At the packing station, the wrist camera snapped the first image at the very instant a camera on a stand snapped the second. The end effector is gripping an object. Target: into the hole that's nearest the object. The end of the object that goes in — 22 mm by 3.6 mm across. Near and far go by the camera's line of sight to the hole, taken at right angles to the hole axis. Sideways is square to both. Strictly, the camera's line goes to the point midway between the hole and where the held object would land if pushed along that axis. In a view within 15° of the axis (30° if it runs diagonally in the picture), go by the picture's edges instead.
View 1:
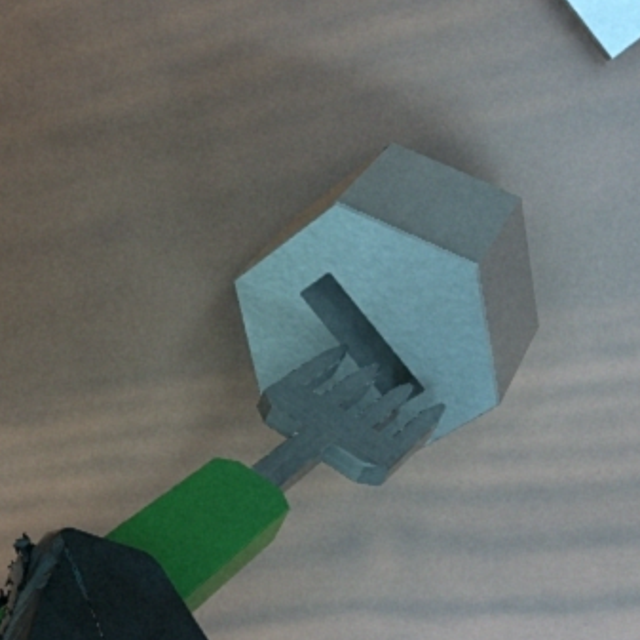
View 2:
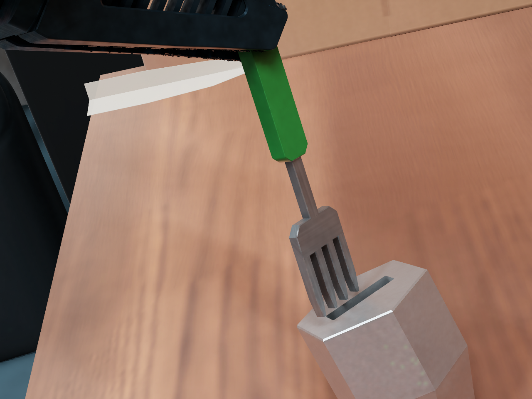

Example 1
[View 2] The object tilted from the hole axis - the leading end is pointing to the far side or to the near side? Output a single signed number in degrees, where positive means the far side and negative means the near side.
1
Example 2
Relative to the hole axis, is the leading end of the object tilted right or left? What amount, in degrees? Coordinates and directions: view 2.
left, 11 degrees
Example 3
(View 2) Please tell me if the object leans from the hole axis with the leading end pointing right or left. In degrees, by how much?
left, 11 degrees
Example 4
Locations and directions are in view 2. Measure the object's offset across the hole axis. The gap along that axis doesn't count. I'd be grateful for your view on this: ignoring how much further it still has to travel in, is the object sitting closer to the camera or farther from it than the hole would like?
closer
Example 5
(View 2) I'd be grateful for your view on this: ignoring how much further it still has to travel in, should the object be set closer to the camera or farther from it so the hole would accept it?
farther
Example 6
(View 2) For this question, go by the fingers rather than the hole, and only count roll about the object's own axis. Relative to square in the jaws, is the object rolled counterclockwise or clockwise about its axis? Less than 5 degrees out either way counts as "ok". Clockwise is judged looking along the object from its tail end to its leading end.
counterclockwise
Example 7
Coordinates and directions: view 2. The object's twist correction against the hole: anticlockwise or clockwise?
The twist correction is clockwise.
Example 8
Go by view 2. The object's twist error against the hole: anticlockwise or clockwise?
The twist error is anticlockwise.
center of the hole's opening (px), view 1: (362, 341)
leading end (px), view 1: (390, 382)
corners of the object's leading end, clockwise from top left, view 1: (343, 341), (448, 405), (438, 423), (334, 359)
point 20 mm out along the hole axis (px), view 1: (321, 396)
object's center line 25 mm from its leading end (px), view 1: (331, 428)
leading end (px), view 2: (338, 303)
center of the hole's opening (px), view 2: (359, 297)
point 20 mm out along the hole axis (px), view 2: (332, 247)
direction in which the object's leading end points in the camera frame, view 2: [0.30, 0.92, 0.24]
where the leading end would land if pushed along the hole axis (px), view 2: (342, 310)
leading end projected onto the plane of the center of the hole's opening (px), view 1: (395, 374)
